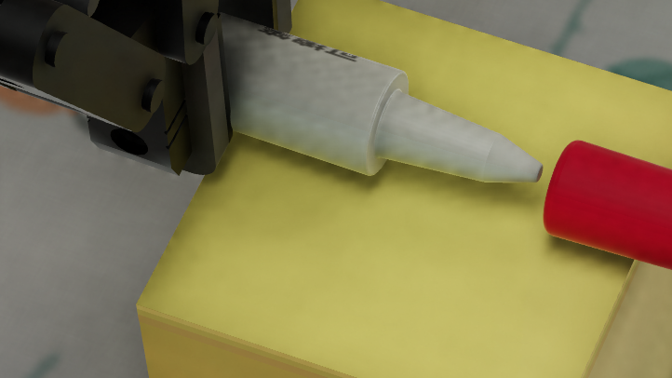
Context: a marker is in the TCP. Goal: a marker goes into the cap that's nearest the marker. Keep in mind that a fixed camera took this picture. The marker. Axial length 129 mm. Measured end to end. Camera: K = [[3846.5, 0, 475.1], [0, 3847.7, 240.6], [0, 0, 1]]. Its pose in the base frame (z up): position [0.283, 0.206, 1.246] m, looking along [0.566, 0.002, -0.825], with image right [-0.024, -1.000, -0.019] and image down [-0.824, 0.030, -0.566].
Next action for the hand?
It's lined up and straight, so push it straight in.
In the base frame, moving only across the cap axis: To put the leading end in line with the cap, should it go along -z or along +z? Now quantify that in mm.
1.7 mm -z
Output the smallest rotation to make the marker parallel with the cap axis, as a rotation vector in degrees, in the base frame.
[-1, 0, 1]
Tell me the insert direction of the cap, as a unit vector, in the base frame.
[-0.39, -0.92, 0.01]
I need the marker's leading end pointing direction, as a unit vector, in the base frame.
[-0.40, -0.91, -0.01]
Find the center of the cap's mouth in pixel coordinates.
[558, 185]
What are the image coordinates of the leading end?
[540, 173]
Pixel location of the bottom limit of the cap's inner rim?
[545, 225]
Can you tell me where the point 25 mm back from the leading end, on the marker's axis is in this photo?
[393, 125]
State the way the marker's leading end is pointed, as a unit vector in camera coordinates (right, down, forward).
[0.92, 0.31, -0.23]
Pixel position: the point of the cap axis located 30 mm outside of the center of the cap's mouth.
[381, 131]
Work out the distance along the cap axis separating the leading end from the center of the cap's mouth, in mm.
3.0
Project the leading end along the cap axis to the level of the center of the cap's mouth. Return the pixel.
[558, 179]
